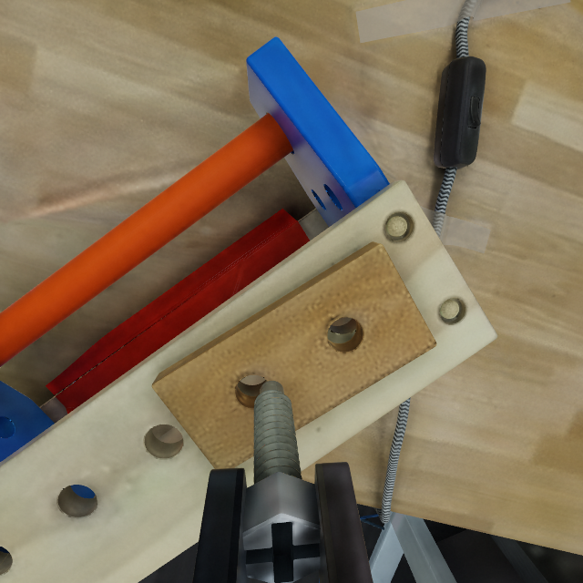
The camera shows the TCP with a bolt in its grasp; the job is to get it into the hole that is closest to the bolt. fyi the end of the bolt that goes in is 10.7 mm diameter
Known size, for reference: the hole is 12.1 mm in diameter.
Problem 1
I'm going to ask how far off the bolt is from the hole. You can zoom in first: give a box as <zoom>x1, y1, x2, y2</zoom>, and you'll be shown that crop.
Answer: <zoom>110, 280, 350, 520</zoom>
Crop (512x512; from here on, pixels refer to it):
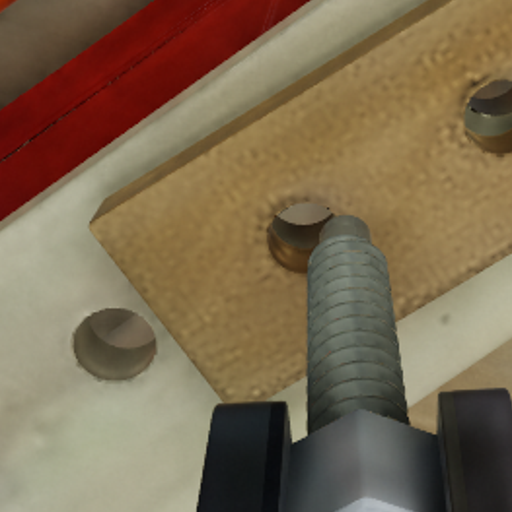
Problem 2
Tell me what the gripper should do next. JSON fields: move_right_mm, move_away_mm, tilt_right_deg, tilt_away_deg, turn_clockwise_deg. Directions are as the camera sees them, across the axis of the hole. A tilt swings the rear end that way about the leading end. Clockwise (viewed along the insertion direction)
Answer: {"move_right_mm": -5.9, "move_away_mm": 5.8, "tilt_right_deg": 0, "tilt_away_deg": -10, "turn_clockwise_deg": 0}
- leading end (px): [345, 234]
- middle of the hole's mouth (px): [305, 239]
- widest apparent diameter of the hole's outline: 77 px
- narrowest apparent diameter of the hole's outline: 70 px
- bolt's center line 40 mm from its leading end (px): [361, 472]
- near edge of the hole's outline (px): [304, 203]
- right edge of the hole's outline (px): [344, 237]
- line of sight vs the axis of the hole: 26°
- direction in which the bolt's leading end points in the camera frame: [-0.09, -0.36, 0.93]
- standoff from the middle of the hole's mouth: 10.7 mm
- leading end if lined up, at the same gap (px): [305, 273]
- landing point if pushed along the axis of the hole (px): [342, 203]
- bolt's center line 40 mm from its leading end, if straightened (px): [359, 418]
